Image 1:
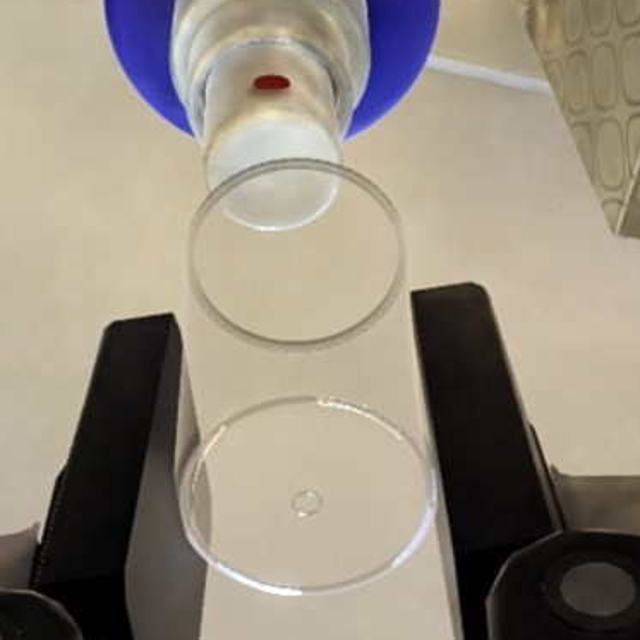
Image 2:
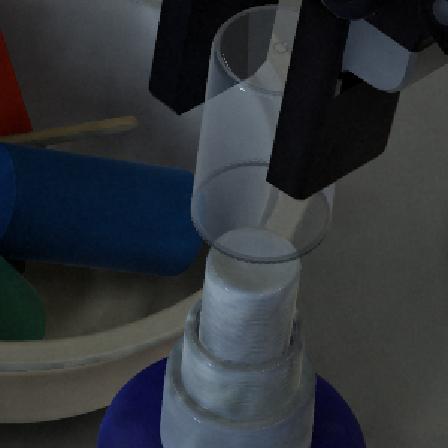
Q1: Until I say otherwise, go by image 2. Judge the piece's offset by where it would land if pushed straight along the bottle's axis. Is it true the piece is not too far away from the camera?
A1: Yes
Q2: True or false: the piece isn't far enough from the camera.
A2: True
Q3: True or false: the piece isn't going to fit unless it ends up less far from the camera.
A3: False
